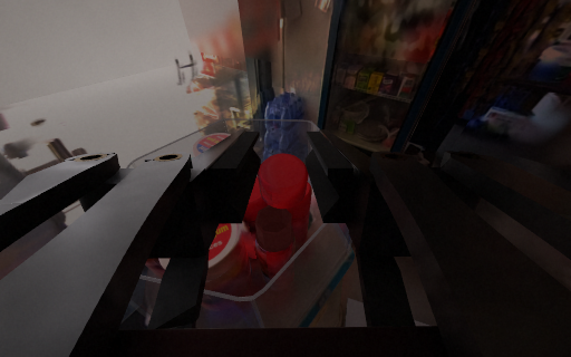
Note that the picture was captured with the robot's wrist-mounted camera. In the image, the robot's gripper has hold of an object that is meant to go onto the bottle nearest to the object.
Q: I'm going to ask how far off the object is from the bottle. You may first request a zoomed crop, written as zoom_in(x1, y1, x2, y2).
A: zoom_in(210, 120, 330, 240)
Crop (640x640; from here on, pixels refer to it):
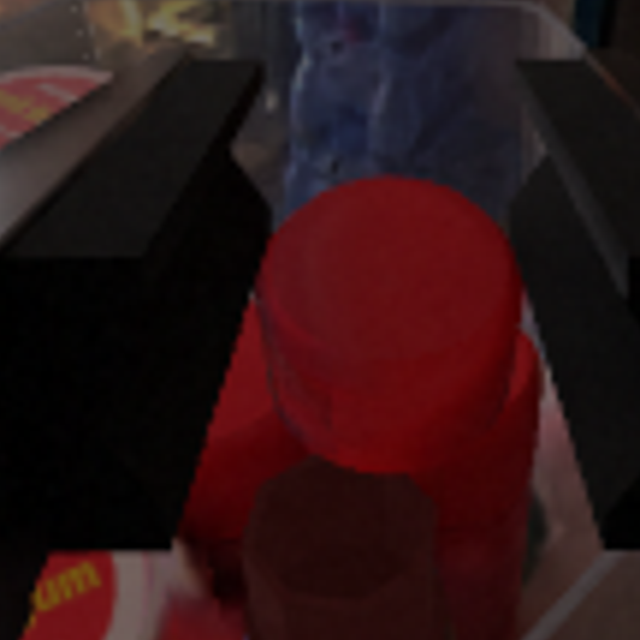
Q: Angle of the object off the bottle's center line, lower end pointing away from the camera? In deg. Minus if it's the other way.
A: +9
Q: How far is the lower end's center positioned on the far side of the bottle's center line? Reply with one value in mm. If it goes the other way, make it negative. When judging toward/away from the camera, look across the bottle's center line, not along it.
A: +12.5
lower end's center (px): [390, 368]
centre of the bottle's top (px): [339, 526]
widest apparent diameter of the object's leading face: 241 px
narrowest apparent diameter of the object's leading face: 200 px
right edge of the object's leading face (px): [510, 361]
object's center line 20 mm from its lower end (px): [389, 257]
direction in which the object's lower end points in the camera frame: [-0.01, 0.61, 0.79]
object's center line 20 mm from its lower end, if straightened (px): [386, 236]
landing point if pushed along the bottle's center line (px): [392, 441]
